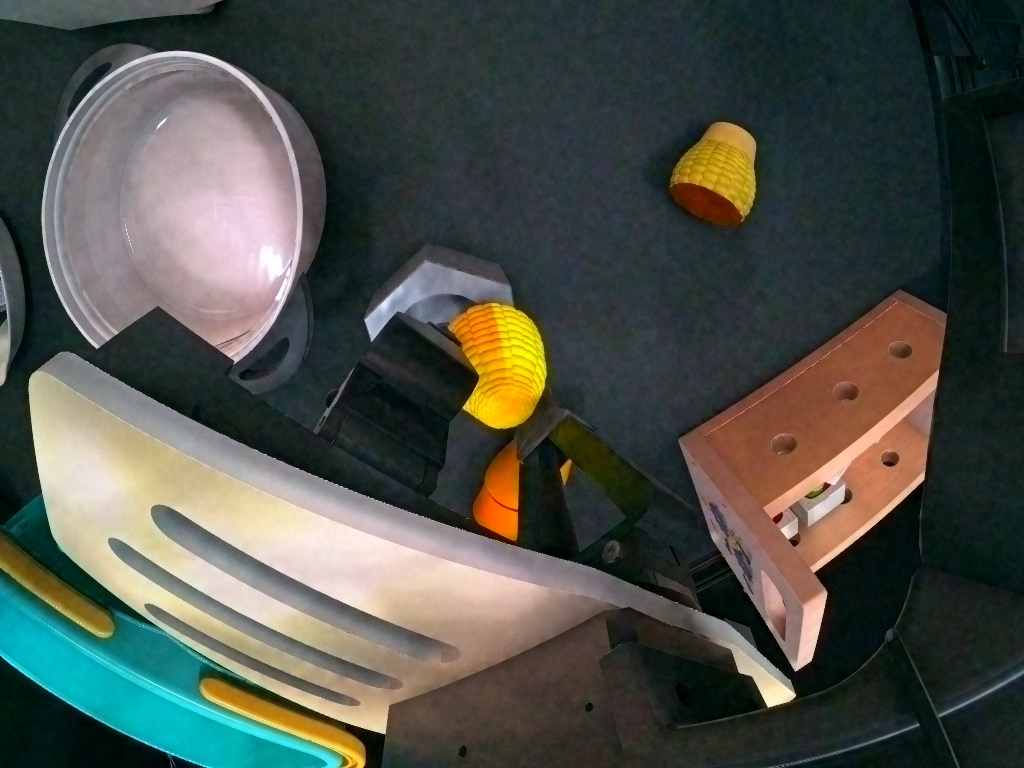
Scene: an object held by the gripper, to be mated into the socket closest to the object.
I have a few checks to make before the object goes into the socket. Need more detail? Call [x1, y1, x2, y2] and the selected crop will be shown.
[300, 180, 640, 520]
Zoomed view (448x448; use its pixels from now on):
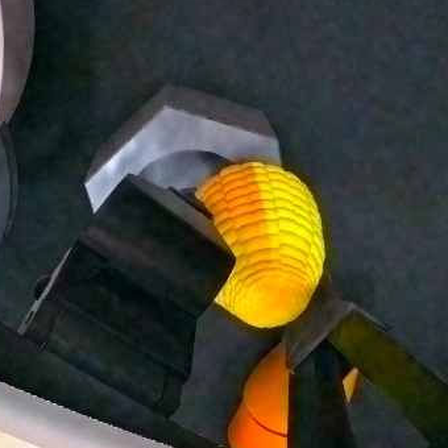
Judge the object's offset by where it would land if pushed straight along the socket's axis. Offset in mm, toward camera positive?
-2 mm
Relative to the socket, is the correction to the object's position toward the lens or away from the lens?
Toward the lens
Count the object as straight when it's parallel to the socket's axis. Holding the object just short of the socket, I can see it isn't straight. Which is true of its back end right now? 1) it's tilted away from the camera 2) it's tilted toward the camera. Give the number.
1
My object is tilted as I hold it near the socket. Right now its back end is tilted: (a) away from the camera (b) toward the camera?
a
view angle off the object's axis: 35°
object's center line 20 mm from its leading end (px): (261, 258)
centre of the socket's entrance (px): (192, 212)
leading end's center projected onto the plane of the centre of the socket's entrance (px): (249, 210)
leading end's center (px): (250, 215)
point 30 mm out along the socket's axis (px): (194, 261)
